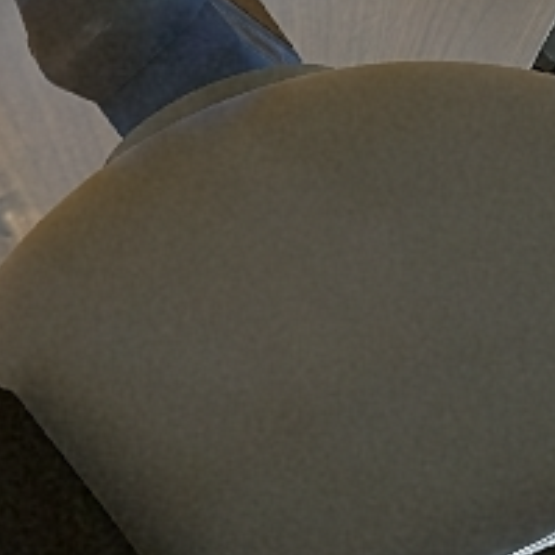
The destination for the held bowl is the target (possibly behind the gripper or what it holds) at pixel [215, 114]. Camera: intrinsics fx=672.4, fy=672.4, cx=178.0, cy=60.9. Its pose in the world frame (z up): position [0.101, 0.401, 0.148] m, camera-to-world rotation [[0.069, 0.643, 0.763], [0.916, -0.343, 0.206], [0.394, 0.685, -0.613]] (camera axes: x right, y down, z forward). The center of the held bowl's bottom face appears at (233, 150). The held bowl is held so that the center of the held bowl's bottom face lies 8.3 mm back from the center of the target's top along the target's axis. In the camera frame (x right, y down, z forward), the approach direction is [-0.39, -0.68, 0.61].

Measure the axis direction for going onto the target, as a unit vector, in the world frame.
[0.00, 0.00, -1.00]
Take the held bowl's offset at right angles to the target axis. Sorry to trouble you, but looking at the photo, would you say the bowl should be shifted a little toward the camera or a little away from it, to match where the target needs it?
toward
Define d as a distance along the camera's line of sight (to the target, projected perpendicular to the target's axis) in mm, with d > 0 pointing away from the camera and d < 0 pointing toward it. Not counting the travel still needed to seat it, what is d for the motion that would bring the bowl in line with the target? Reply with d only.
-1.8
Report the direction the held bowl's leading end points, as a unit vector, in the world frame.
[-0.10, 0.09, -0.99]
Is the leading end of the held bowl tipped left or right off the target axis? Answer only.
right
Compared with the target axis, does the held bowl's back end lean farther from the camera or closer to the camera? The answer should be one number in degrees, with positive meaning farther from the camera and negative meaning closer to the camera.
4
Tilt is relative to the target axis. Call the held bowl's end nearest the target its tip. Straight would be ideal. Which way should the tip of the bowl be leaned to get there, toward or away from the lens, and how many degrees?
Away from the lens, 4°
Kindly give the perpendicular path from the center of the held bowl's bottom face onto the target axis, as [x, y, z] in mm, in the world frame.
[-1.9, 0.1, 0.0]
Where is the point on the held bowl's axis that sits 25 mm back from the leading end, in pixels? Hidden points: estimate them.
(282, 268)
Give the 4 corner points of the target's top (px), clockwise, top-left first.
(131, 146), (240, 48), (294, 84), (194, 169)
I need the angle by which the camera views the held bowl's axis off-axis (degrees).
65
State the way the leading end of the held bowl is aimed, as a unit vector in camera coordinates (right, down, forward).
[-0.31, -0.77, 0.55]
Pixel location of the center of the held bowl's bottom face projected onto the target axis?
(233, 145)
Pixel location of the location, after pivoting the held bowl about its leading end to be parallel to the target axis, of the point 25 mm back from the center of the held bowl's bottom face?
(295, 258)
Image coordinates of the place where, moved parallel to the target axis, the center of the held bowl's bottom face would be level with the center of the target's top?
(215, 119)
